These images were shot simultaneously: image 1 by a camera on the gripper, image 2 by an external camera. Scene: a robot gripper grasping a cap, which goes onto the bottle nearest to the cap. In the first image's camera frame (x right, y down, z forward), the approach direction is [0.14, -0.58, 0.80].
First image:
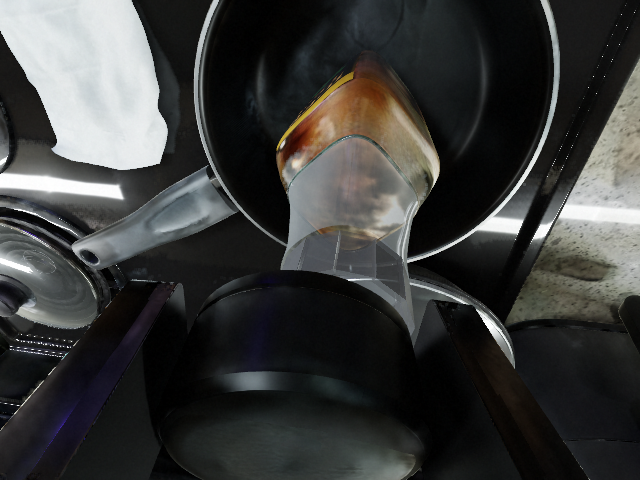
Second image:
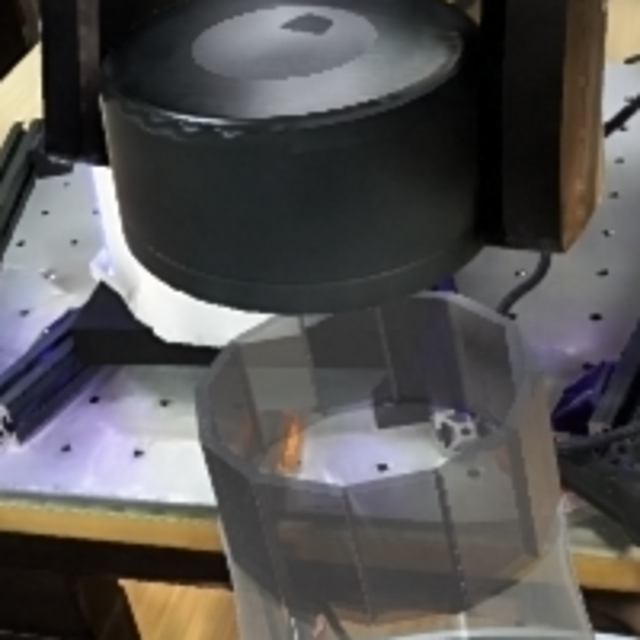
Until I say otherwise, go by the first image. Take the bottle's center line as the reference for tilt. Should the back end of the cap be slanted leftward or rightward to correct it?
It should be slanted leftward.

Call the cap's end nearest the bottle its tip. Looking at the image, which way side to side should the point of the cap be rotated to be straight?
Right

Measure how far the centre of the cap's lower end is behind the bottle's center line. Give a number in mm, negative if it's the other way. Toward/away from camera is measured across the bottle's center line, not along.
-9.8

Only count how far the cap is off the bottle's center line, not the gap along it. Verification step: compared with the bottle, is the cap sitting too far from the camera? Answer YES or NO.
NO
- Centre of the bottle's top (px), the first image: (339, 324)
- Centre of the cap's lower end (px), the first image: (305, 342)
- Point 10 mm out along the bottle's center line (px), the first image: (335, 361)
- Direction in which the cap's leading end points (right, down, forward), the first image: [0.03, -0.58, 0.81]
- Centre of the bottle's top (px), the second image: (359, 380)
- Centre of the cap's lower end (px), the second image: (303, 212)
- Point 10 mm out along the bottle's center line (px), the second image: (341, 296)
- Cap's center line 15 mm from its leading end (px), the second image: (290, 82)
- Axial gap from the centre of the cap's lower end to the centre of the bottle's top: 13.8 mm
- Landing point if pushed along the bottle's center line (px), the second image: (328, 321)
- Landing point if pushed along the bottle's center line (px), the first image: (316, 291)

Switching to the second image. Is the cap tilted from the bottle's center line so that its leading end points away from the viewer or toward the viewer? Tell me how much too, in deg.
Away, 2 deg

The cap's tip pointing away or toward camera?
away
